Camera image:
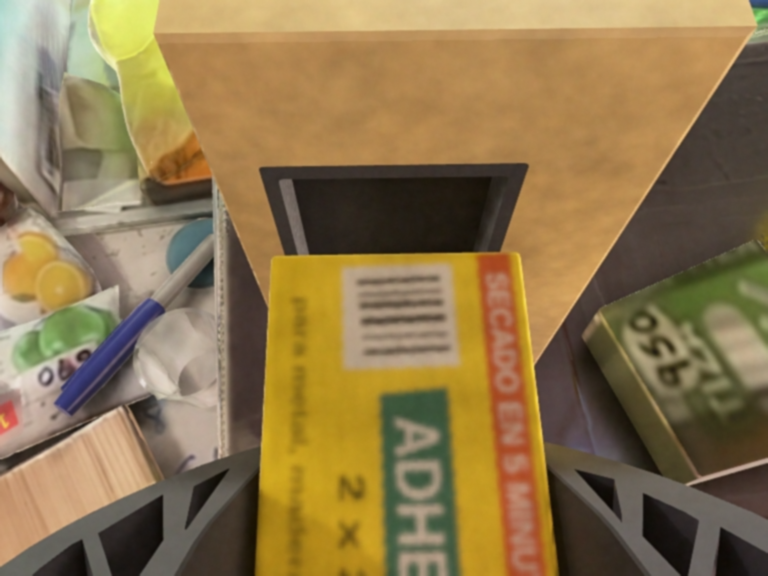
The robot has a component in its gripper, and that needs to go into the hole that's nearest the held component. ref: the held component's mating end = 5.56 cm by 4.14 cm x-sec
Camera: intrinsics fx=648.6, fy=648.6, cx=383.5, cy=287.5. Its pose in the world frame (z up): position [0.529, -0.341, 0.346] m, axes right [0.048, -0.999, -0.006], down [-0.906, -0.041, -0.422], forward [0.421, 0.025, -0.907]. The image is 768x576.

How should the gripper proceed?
Move the component 4.5 mm away from the camera. Then guide it straight in.
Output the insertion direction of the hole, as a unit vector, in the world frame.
[1.00, 0.06, 0.00]
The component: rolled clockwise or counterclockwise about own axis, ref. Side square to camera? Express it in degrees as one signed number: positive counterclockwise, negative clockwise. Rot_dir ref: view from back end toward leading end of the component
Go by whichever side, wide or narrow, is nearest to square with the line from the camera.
-1
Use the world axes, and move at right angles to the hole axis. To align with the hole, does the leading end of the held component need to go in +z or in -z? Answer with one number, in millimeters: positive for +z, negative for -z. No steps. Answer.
-4.5
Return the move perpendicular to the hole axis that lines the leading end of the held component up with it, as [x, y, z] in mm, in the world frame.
[0.0, 0.0, -4.5]
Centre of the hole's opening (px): [392, 250]
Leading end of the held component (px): [393, 312]
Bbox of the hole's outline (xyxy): [278, 176, 509, 303]
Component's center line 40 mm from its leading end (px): [404, 518]
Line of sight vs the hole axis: 62°
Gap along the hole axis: 16.6 mm
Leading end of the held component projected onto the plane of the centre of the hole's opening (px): [392, 240]
